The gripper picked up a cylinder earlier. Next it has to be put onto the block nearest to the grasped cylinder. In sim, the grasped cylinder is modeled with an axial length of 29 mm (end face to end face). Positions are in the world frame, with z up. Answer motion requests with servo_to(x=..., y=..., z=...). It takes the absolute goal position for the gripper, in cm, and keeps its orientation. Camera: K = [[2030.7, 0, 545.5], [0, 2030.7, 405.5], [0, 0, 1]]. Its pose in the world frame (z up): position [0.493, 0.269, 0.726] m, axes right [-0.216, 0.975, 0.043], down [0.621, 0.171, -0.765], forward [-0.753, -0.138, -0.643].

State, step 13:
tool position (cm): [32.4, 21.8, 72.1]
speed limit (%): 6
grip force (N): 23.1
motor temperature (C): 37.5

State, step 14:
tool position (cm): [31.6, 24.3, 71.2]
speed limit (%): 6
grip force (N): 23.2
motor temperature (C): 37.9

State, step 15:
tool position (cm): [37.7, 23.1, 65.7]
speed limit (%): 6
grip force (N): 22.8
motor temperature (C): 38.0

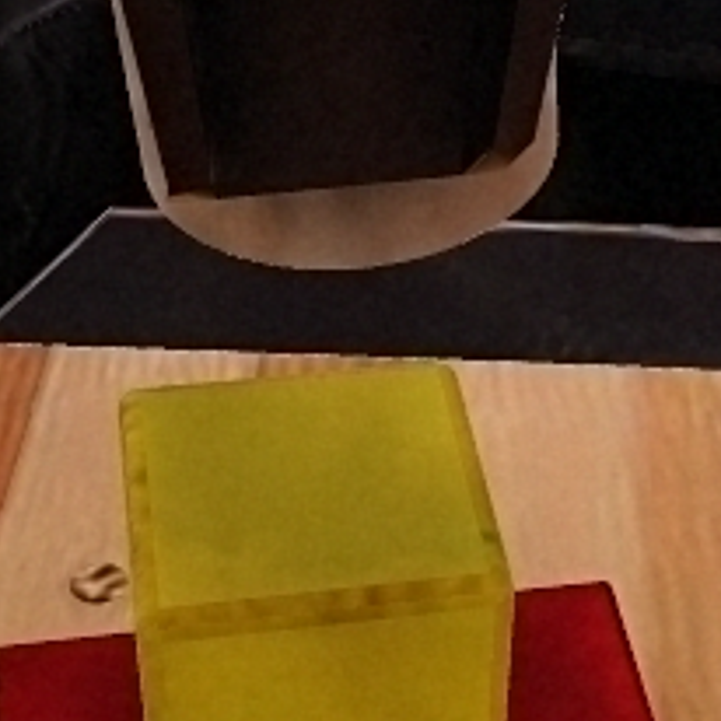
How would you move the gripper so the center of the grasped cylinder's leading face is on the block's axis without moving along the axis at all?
servo_to(x=37.7, y=22.6, z=65.7)
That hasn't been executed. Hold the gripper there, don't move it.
servo_to(x=37.7, y=23.1, z=65.7)
